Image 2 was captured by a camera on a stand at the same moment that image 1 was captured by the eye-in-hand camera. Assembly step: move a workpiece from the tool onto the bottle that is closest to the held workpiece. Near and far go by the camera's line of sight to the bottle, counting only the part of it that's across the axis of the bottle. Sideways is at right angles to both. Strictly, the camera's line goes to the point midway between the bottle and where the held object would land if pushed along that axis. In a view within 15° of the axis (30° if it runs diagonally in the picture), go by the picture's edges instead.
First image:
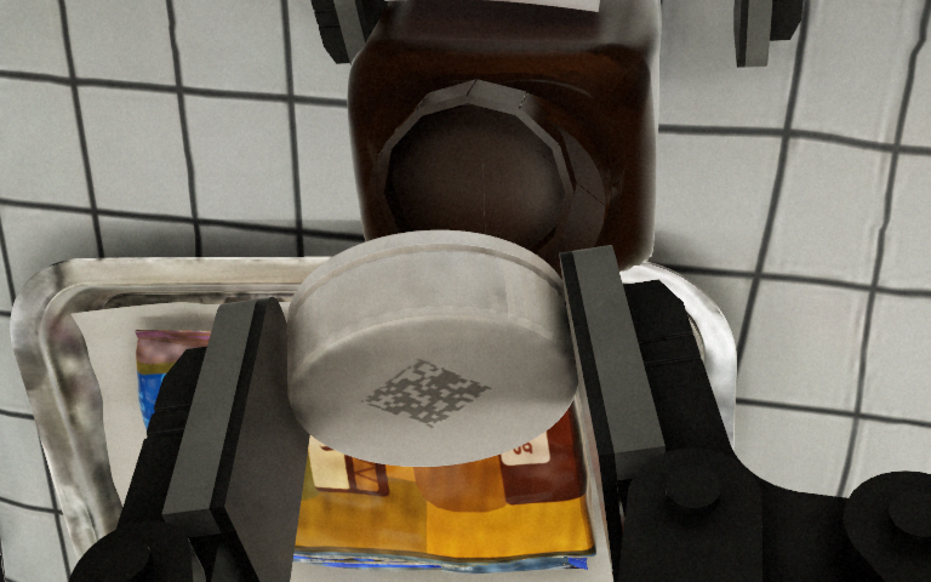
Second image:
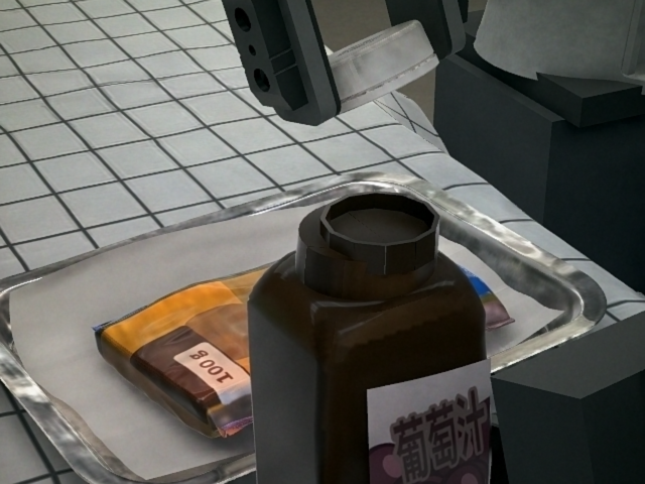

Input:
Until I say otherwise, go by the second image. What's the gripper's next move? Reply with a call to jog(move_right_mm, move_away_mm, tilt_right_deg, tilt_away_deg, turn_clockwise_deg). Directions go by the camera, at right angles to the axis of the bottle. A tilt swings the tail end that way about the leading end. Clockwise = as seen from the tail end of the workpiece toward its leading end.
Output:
jog(2.9, -4.6, 25, -16, 0)
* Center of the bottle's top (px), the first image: (473, 192)
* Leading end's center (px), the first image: (429, 321)
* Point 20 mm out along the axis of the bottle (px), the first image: (450, 241)
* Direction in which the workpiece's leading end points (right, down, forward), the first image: [-0.08, -0.79, 0.61]
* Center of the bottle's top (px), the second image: (380, 217)
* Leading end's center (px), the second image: (372, 92)
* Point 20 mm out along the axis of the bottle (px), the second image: (382, 151)
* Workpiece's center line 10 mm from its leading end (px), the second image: (357, 58)
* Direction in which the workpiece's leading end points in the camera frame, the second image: [0.41, 0.89, 0.18]
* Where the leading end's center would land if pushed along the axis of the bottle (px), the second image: (370, 209)
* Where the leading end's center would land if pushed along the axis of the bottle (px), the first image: (472, 223)
